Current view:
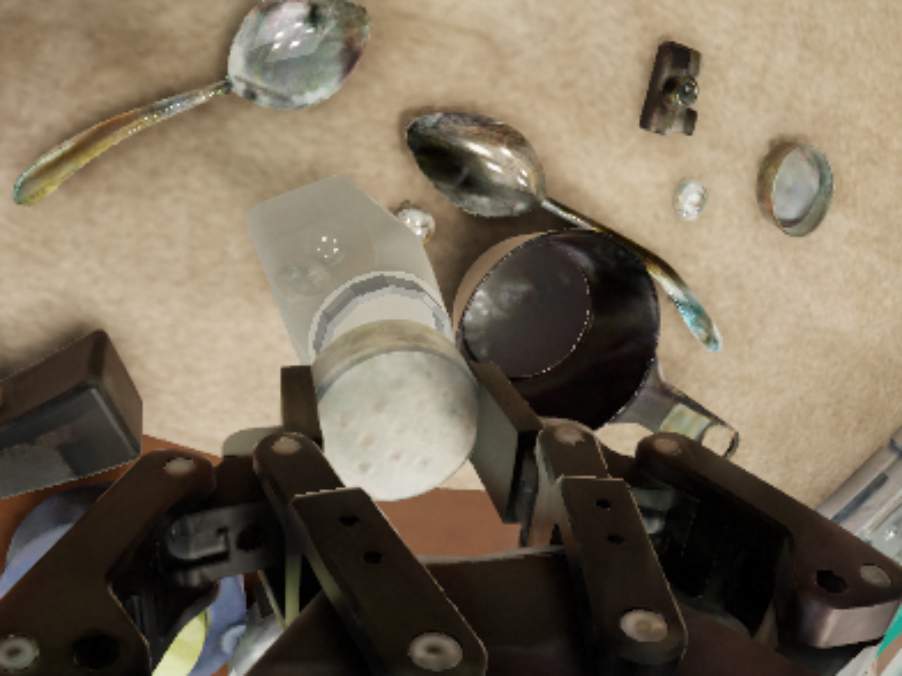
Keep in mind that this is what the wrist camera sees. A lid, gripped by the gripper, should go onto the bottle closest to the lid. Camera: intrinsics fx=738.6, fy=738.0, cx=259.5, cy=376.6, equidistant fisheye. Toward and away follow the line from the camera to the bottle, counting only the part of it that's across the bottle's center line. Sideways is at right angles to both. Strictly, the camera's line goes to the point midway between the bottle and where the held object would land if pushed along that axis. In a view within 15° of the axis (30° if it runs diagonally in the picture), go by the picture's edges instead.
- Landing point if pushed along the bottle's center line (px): [374, 374]
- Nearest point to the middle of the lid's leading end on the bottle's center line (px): [400, 372]
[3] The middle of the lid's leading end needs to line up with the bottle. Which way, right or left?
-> Right
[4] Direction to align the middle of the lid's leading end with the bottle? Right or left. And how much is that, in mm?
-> 5.9 mm right
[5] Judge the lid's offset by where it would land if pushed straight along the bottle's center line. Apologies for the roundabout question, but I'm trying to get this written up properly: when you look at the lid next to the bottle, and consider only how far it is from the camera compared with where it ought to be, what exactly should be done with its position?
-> Move it closer to the camera
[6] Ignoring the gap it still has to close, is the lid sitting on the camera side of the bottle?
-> No
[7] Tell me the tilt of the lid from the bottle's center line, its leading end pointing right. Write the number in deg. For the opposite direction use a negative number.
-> 5
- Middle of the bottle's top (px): [388, 353]
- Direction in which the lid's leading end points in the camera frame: [-0.02, -0.48, 0.88]
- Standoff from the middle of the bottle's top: 11.0 mm
